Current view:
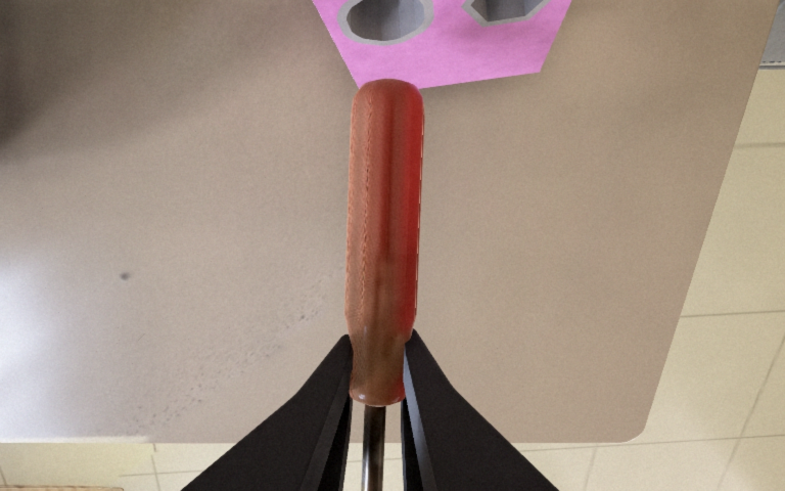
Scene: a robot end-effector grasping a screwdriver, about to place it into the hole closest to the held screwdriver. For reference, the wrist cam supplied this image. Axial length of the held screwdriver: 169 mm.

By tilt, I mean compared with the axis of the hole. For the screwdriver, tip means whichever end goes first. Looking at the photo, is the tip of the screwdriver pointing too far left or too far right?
It's pointing too far right.

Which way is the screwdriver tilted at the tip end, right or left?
Right

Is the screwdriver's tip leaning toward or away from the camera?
It's leaning toward the camera.

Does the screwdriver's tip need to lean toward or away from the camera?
It needs to lean away from the camera.
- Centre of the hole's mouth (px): (386, 18)
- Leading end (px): (389, 82)
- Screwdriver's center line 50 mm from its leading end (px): (382, 286)
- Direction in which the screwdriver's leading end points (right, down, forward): [0.04, -1.00, -0.04]
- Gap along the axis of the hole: 16.0 mm
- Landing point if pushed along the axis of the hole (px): (384, 18)
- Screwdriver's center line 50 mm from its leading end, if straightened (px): (405, 288)
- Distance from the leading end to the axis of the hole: 0.4 mm
